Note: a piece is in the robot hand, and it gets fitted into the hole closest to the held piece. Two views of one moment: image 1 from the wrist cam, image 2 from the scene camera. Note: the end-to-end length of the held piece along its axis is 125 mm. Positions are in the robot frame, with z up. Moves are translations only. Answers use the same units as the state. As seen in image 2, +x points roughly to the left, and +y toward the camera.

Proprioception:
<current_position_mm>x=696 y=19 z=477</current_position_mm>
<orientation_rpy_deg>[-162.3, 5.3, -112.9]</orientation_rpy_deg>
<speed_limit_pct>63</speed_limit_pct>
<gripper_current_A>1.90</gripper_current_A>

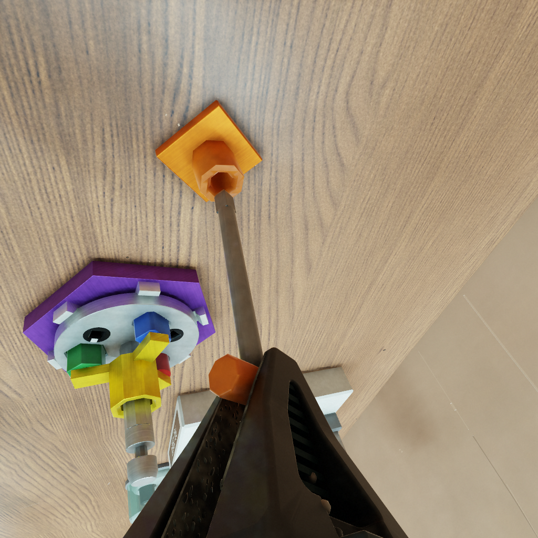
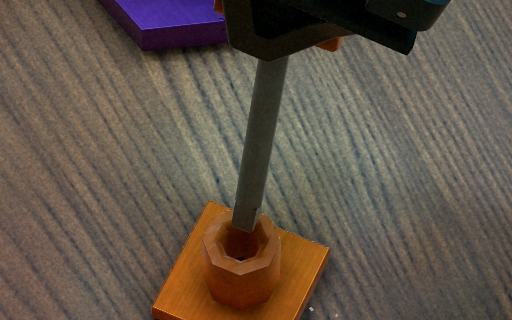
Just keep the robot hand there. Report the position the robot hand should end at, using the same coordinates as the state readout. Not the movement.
x=696 y=19 z=477
